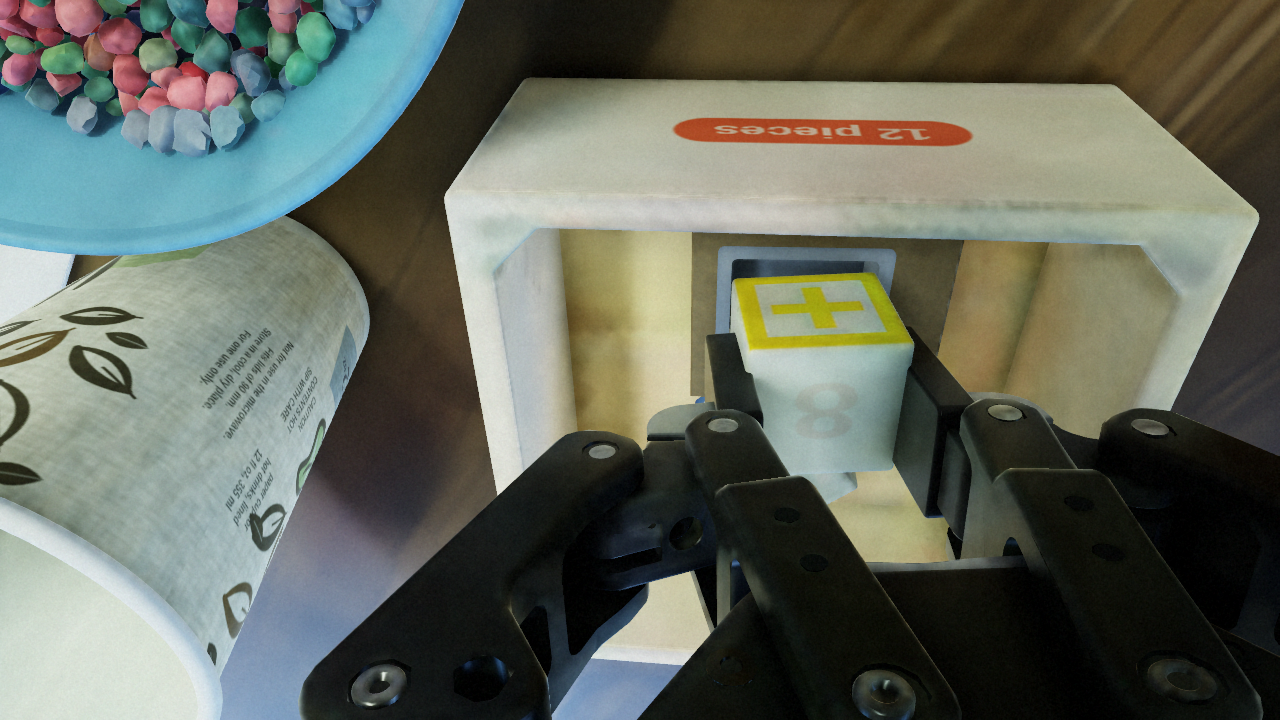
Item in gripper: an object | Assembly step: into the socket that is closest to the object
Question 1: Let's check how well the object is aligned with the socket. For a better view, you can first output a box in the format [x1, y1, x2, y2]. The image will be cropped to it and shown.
[650, 220, 900, 470]
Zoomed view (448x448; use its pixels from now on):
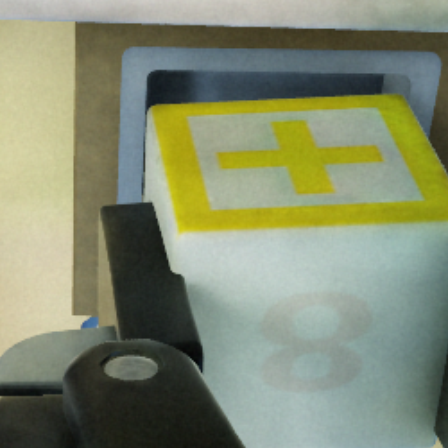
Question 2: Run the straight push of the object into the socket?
No. Swing the object's tail end 7° left and 3° away from the camera, pivoting on its leading end. Then guide it straight in.
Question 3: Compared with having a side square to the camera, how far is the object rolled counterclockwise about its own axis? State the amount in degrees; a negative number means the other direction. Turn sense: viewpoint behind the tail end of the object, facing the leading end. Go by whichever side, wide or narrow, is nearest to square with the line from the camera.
-19
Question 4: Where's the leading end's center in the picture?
(266, 206)
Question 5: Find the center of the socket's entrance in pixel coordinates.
(267, 181)
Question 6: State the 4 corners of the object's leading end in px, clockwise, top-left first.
(145, 99), (405, 89), (376, 304), (139, 313)
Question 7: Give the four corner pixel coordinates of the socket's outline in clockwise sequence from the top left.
(147, 67), (413, 74), (378, 286), (138, 276)
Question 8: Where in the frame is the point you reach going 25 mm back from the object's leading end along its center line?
(307, 330)
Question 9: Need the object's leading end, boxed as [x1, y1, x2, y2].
[139, 89, 405, 313]
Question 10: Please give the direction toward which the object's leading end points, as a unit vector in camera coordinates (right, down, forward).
[-0.01, -0.54, 0.84]
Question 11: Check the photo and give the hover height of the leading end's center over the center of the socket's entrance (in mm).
5.3 mm
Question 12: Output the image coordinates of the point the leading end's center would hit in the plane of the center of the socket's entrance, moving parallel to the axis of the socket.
(264, 181)
